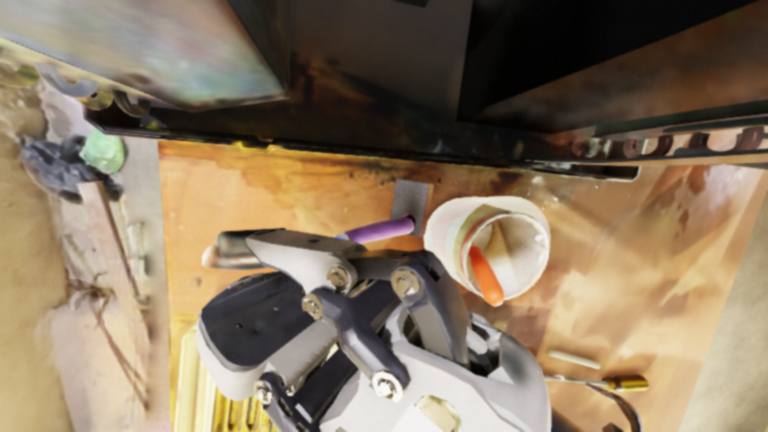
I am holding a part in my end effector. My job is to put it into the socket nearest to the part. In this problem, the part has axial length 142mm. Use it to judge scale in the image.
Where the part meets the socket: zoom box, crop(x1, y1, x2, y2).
crop(360, 160, 460, 260)
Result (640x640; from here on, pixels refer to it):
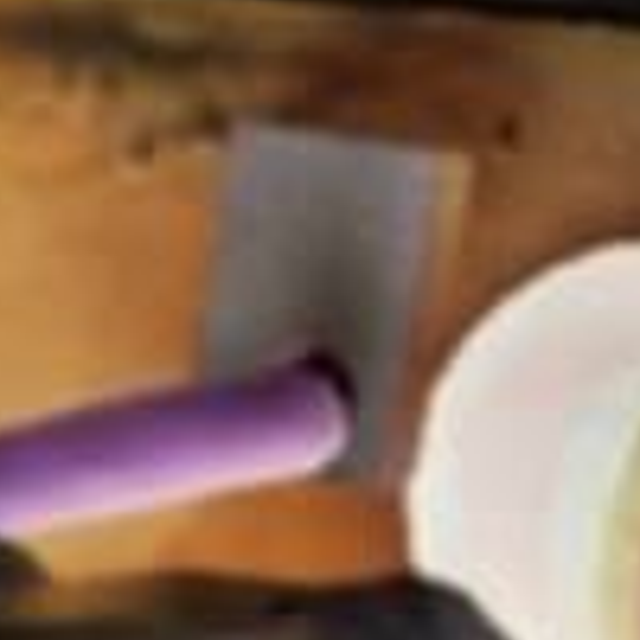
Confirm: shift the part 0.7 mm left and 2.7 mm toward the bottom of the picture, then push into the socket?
No. That move goes the wrong way. Tilt the part's tail end 23° right and 3° toward the top of the picture, pivoting on its leading end. Move the part 0.7 mm left and 2.7 mm toward the top of the picture. Then guide it straight in.
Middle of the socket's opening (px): [306, 397]
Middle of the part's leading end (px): [306, 420]
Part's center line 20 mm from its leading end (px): [204, 438]
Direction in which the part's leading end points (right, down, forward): [0.67, -0.08, 0.73]
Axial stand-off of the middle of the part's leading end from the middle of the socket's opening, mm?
Unclear from nearly end-on: probably 0 to 17 mm. A look from the side would help.
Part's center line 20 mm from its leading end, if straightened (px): [264, 433]
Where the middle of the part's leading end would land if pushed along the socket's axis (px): [311, 418]
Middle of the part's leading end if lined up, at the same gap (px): [301, 398]
